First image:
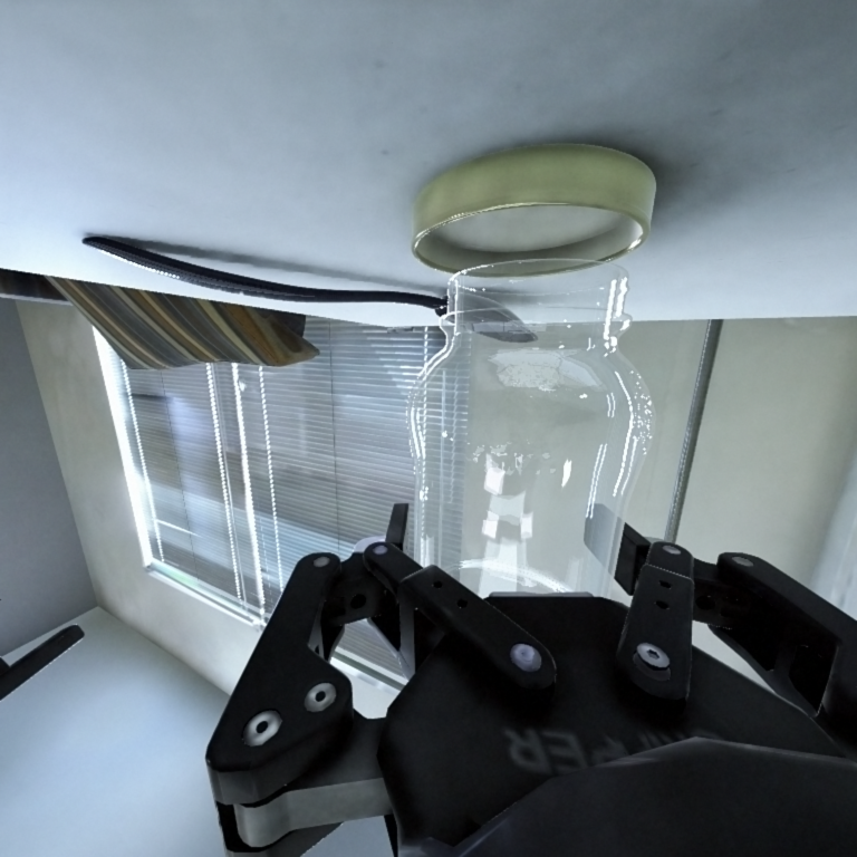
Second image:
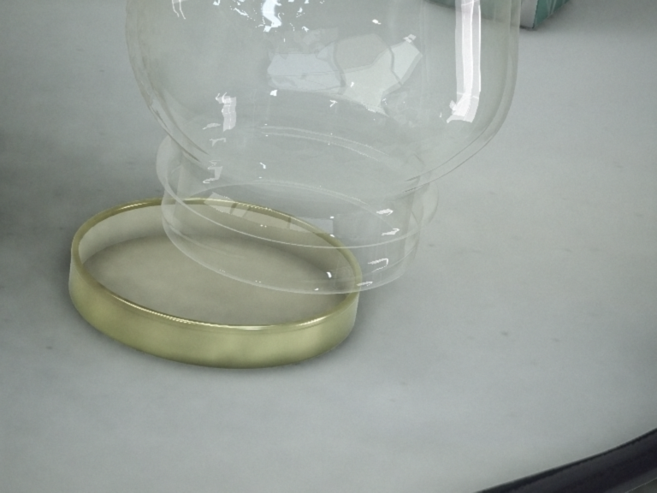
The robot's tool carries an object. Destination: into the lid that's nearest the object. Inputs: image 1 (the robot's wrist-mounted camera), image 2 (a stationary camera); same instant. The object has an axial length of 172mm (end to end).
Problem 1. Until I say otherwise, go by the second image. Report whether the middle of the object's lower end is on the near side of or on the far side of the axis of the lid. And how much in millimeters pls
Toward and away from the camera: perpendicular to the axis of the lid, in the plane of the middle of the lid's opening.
7.1 mm to the far side

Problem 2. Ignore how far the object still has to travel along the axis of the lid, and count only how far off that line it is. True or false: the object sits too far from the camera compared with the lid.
True

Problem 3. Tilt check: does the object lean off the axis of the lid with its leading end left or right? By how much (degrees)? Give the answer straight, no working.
0.8 deg left

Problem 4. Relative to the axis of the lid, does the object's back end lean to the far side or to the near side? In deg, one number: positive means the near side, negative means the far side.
0.3
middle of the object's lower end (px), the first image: x=532, y=280
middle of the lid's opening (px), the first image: x=519, y=252
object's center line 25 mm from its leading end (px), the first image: x=525, y=353
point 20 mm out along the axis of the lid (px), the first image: x=514, y=321
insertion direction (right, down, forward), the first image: [0.02, -0.97, -0.23]
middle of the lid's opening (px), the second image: x=217, y=258
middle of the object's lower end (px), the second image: x=288, y=235
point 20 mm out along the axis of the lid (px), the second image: x=228, y=177
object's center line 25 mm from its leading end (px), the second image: x=304, y=135
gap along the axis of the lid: 4.6 mm
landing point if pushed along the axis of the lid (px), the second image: x=285, y=253
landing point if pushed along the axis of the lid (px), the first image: x=533, y=265

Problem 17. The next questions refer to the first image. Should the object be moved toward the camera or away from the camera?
toward the camera

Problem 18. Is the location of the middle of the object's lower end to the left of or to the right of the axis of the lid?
right
